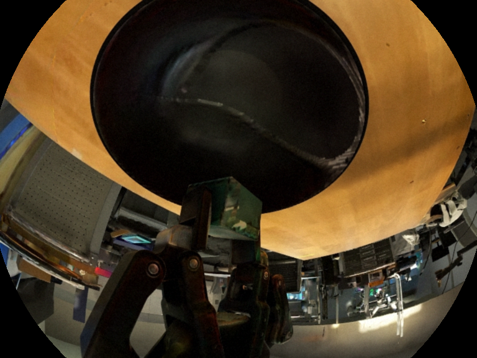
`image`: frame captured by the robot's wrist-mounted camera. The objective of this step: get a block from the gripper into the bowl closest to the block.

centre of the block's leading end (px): [225, 193]
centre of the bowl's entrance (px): [219, 151]
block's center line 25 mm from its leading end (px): [217, 227]
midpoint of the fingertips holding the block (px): [225, 203]
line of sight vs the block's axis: 68 deg
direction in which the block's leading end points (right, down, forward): [0.18, -0.87, 0.46]
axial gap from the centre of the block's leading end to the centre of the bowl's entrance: 6.4 mm
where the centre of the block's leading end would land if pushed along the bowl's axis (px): [226, 185]
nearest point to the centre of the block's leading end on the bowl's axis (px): [217, 159]
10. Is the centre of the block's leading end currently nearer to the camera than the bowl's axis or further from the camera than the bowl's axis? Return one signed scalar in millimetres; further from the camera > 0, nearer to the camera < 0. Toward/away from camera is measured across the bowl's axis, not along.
33.4
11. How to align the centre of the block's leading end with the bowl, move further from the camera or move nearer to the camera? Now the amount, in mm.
nearer, 33.4 mm
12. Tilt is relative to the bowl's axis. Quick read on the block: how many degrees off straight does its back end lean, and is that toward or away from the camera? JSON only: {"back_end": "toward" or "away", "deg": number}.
{"back_end": "away", "deg": 9}
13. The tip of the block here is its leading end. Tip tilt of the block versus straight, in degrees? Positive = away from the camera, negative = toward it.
-9°
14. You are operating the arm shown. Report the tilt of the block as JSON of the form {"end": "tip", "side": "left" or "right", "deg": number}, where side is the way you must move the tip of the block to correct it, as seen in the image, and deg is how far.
{"end": "tip", "side": "left", "deg": 6}
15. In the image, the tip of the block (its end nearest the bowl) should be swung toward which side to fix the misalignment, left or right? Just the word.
left
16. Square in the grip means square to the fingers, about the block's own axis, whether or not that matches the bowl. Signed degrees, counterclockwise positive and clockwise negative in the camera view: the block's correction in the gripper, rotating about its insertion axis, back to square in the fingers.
8°
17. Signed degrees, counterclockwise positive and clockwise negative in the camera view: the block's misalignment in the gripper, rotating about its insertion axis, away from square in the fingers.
-8°
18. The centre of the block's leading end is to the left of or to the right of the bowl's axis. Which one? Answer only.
right
